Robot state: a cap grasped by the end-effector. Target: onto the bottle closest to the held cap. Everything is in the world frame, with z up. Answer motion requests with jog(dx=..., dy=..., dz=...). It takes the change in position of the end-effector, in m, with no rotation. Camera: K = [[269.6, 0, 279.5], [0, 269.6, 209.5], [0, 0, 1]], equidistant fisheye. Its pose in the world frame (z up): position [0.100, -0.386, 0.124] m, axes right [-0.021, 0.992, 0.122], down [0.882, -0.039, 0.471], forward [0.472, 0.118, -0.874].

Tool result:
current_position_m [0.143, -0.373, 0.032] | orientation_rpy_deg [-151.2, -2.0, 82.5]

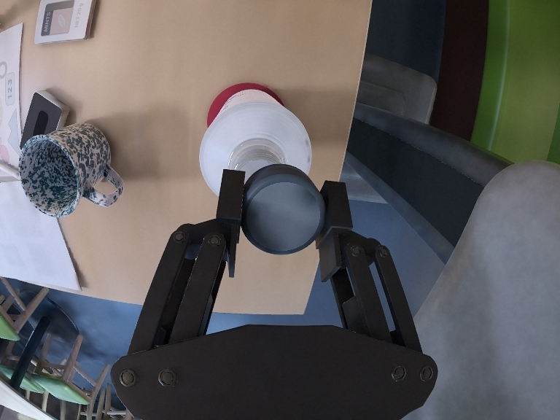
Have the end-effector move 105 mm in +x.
jog(dx=0.105, dy=0.000, dz=0.000)
